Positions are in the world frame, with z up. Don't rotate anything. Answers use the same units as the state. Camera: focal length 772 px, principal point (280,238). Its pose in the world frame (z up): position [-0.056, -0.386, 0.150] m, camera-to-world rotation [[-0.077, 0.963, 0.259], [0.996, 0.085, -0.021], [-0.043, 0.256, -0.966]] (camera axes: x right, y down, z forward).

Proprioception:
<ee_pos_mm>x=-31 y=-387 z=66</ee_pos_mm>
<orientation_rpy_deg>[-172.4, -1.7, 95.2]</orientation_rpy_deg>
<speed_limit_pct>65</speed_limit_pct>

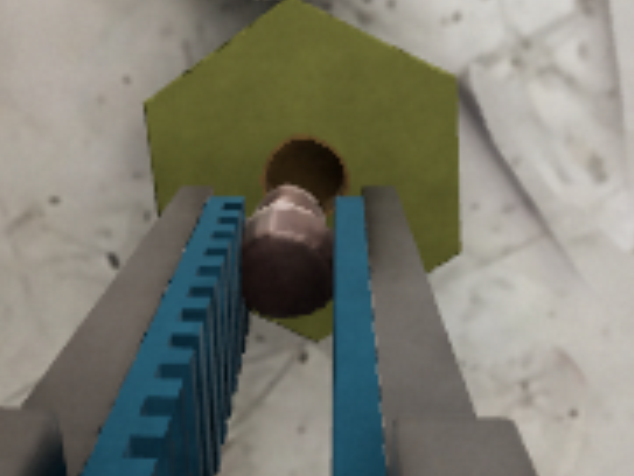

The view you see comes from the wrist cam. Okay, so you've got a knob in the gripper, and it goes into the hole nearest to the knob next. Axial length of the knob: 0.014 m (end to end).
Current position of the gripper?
x=-31 y=-387 z=66
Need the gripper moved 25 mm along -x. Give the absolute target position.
x=-56 y=-387 z=66
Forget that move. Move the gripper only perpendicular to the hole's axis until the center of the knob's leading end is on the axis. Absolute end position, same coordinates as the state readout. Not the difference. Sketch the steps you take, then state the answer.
Now at x=-31 y=-387 z=66
Move by x=2 y=2 z=0
x: -31 + 2 = -29
y: -387 + 2 = -385
z: 66 + 0 = 66
Answer: x=-29 y=-385 z=66
